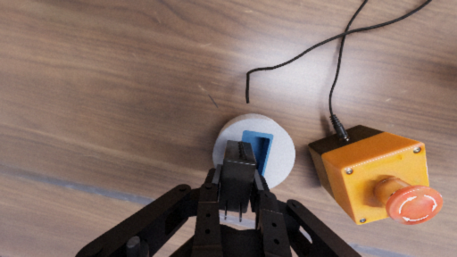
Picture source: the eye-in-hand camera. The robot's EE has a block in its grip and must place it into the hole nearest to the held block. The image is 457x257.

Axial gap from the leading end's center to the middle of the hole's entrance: 5 mm
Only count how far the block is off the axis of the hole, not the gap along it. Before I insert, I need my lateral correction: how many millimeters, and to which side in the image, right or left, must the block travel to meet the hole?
22 mm, right
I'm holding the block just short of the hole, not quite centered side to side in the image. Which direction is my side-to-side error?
Leftward.
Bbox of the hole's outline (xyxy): [237, 134, 270, 180]
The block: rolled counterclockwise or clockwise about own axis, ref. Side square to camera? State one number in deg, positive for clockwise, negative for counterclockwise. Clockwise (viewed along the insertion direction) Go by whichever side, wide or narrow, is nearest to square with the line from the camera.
8
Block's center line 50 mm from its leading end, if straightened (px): (235, 191)
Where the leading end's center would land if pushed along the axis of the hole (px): (235, 160)
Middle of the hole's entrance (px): (253, 158)
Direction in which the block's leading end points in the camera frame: [0.05, -0.29, 0.96]
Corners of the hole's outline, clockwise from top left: (244, 134), (270, 138), (260, 180), (237, 176)
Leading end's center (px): (235, 161)
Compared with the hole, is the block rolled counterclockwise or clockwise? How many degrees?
Counterclockwise, 1°
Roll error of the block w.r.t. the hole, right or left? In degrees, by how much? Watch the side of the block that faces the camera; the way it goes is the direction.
Left, 1°
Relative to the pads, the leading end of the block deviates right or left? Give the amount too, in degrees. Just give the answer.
0°
